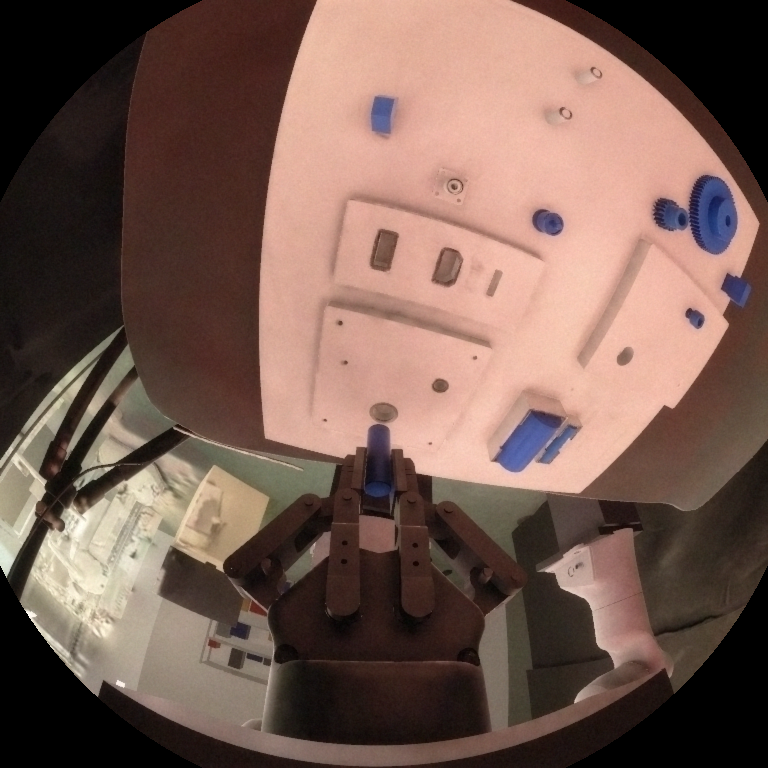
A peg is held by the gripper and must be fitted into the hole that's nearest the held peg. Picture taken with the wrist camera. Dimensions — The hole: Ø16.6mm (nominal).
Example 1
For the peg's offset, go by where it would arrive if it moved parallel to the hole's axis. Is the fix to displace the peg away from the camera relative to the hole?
Yes
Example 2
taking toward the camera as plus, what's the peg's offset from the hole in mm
+4.2 mm
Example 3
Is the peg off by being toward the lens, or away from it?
Toward the lens, 4.2 mm.
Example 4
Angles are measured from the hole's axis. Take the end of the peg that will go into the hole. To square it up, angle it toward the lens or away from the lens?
Toward the lens
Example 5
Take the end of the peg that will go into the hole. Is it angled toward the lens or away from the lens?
Away from the lens
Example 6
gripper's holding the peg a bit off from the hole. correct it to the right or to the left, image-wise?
to the right
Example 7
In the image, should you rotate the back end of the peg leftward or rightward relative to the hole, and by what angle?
Leftward, 4°
